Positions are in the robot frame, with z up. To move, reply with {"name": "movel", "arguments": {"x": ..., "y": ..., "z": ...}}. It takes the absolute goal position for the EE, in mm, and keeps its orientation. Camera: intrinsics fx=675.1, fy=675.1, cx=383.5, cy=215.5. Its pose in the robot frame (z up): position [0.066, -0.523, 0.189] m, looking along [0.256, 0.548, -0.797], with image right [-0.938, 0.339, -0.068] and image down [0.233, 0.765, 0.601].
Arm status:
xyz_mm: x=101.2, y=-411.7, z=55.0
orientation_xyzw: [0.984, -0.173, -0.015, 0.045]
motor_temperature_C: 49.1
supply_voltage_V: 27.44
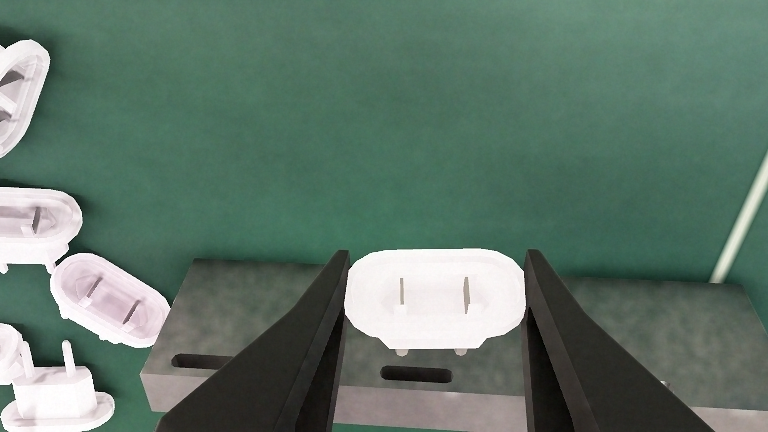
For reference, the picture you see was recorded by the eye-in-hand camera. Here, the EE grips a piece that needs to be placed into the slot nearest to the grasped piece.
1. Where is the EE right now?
x=101.2, y=-411.7, z=55.0
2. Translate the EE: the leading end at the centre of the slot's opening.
{"name": "movel", "arguments": {"x": 109.6, "y": -400.4, "z": 52.5}}
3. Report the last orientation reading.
[0.984, -0.173, -0.015, 0.045]
